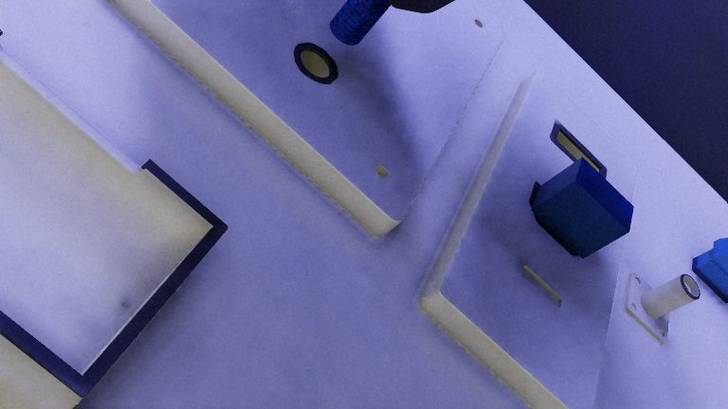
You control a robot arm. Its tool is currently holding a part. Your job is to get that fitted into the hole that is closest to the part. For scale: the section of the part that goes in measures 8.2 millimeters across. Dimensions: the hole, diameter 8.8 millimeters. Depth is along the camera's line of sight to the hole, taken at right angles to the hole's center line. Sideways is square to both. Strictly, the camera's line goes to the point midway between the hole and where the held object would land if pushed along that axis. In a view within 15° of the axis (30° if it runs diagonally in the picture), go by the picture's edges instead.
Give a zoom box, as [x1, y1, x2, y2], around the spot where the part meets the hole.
[290, 0, 420, 130]
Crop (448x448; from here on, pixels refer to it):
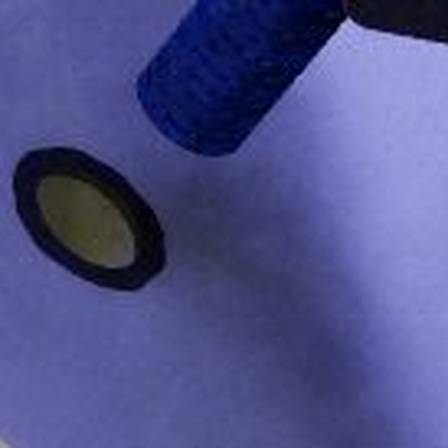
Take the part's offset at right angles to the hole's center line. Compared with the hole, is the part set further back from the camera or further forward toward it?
Further forward
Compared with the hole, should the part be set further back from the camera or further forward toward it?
Further back
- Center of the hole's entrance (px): (89, 217)
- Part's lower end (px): (189, 110)
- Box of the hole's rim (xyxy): [36, 167, 142, 267]
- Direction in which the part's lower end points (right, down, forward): [-0.54, 0.48, 0.70]
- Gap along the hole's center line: 13.4 mm
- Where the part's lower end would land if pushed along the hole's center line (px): (85, 231)
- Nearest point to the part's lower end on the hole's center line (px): (193, 96)
